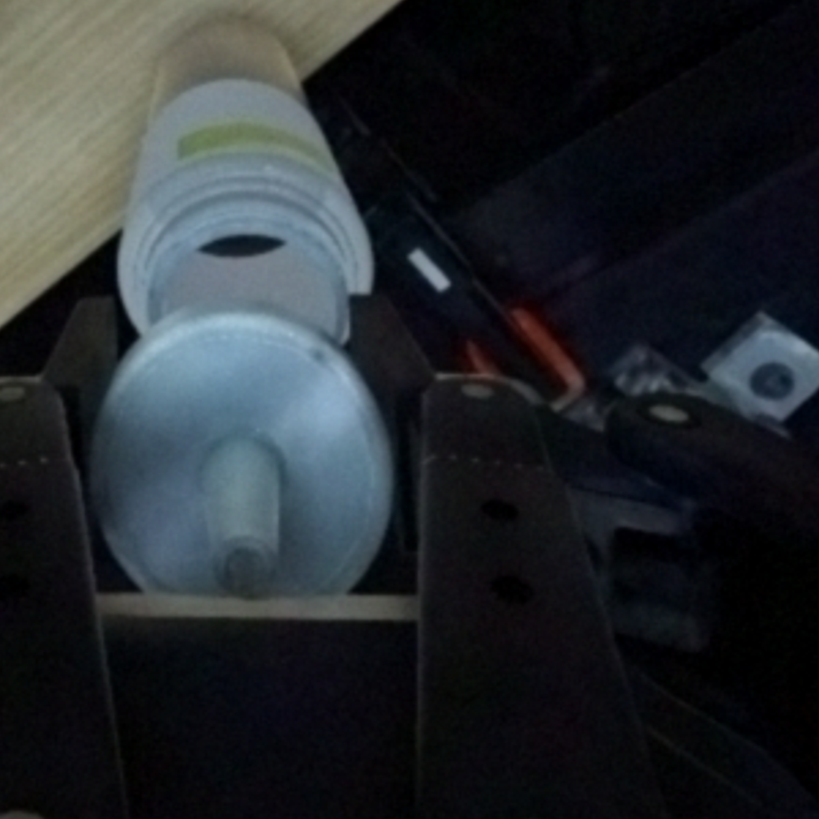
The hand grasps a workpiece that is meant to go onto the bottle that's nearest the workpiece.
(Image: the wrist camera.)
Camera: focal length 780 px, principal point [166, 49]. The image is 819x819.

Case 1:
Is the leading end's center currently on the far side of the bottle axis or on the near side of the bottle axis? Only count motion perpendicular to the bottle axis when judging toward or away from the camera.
far side

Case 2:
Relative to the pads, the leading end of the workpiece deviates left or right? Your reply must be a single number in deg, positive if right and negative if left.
0

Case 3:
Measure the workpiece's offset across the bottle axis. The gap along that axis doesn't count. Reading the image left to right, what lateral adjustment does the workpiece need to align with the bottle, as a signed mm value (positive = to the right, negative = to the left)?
+3 mm

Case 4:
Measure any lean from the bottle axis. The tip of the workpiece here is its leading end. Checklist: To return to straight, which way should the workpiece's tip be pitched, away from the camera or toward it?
The tip should be pitched 20° toward the camera.
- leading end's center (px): [238, 441]
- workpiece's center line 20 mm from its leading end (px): [241, 506]
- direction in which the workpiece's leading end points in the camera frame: [0.07, 0.12, 0.99]
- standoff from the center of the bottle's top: 25 mm
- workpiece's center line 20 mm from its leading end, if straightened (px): [245, 562]
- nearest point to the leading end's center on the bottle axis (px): [258, 414]
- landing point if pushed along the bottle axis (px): [231, 338]
